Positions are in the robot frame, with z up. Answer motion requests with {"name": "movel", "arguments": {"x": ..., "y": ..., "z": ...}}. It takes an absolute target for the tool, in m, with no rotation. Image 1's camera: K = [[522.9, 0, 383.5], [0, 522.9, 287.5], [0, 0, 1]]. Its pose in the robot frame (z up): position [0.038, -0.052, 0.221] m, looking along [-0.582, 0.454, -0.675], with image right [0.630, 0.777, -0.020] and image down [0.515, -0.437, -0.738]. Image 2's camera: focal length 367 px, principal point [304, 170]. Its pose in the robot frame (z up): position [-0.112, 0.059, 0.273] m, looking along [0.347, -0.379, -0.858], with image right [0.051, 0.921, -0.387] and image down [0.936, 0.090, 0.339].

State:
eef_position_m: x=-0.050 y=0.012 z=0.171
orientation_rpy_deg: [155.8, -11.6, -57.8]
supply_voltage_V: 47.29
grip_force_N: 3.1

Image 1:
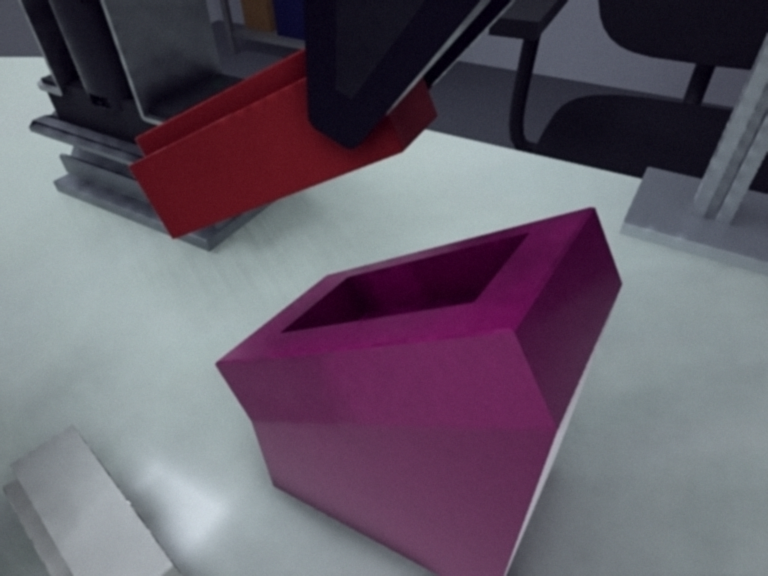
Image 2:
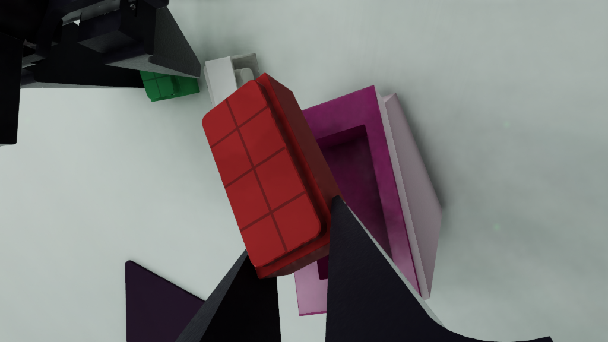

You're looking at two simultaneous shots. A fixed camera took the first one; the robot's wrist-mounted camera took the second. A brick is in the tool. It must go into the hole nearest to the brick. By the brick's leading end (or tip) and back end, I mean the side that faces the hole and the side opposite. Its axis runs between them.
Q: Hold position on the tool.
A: {"name": "movel", "arguments": {"x": -0.050, "y": 0.012, "z": 0.171}}

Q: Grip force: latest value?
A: 3.1 N
